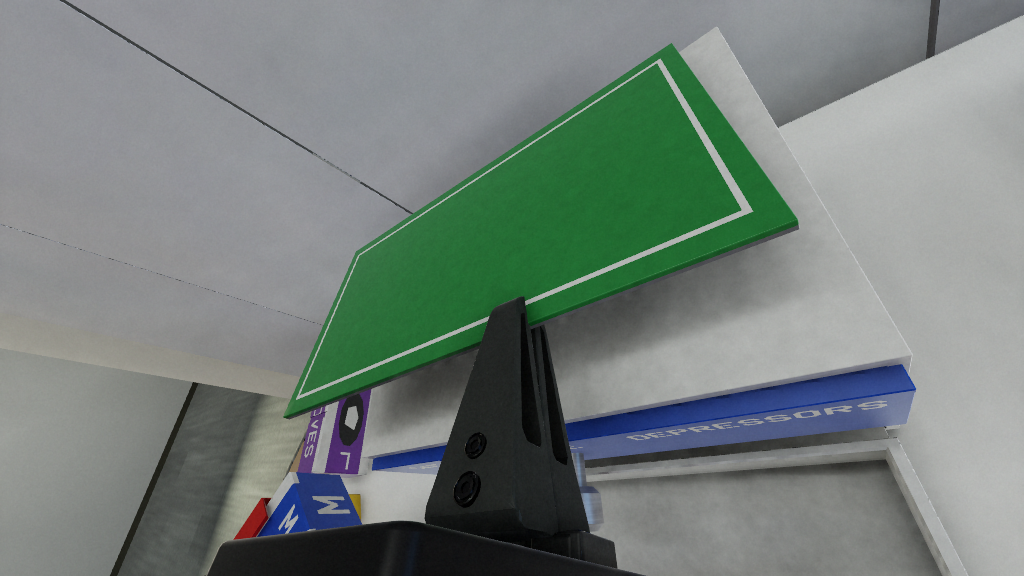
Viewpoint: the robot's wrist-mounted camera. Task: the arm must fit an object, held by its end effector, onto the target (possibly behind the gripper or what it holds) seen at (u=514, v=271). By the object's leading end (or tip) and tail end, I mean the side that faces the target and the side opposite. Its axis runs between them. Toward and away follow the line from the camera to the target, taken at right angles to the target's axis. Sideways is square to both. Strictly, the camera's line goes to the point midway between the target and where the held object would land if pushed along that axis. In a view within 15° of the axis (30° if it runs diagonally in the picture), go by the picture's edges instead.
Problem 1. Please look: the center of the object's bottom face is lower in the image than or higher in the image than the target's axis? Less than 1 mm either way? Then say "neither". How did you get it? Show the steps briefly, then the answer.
Leading end at (468, 248), target at (514, 271)
Gap along the axis ≈ 33.6 mm
Pushed straight on, it lands at (512, 275)
Its miss has a component of 4.0 px down in the image
Scale that way ≈ 1.8 px/mm
Offset = 4.0 / 1.8 = 2.2 mm
Answer: lower
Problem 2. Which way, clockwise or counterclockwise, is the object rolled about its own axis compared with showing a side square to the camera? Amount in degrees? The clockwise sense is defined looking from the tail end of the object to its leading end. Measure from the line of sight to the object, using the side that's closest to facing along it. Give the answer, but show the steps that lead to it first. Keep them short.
Across its leading end, its midline runs from (330, 323) to (718, 112)
Square to the camera, that would run from (308, 421) to (627, 75)
So it's rolled about 36° clockwise
Answer: 36 deg clockwise
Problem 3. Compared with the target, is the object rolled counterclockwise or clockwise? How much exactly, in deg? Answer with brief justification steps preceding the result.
Across its leading end, its midline runs from (330, 323) to (718, 112)
Matched to the target, that would run from (334, 314) to (724, 122)
So it's rolled about 3° counterclockwise
Answer: 3 deg counterclockwise
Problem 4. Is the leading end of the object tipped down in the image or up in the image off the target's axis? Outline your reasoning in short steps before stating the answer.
Leading end at (468, 248)
10 mm back along its center line: (454, 235)
If it were straight, that would be at (453, 239)
The difference has a component of 3.6 px up in the image
At about 2.08 px/mm, that's 3.6 / 2.08 = 1.7 mm
Its tail end leans asin(1.7 / 10) = 10° that way, so its leading end points down in the image
Answer: down
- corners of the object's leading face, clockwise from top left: (360, 254), (674, 50), (800, 229), (289, 420)
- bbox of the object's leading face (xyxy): [289, 50, 800, 420]
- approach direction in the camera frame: [0.65, 0.38, 0.66]
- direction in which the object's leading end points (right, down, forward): [0.59, 0.54, 0.60]
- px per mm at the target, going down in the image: 1.8
